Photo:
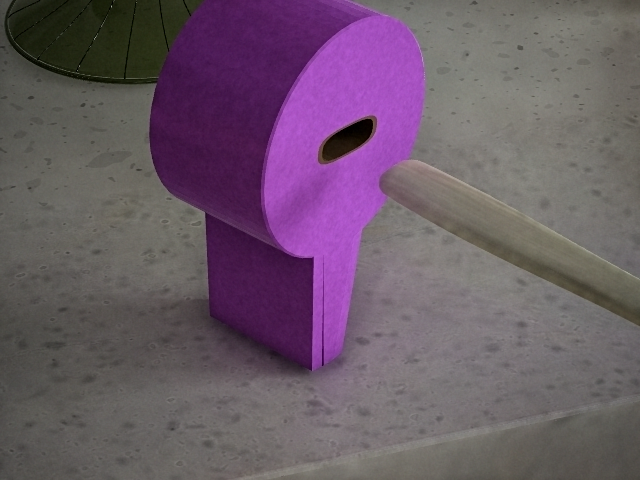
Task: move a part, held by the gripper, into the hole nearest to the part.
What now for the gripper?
Tilt the part's rear end 4° up in the image and 4° closer to the camera, pivoting on its leading end. Shift the part 3.1 mm up in the image and 3.2 mm closer to the camera. Then push it straight in.
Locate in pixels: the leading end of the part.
(390, 171)
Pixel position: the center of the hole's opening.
(347, 139)
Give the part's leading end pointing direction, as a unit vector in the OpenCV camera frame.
[-0.78, -0.45, 0.45]
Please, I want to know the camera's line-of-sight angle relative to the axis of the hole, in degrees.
58
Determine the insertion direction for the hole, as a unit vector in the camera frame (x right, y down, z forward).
[-0.77, -0.38, 0.52]
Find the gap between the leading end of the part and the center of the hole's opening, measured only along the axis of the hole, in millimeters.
15.1
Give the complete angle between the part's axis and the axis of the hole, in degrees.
6
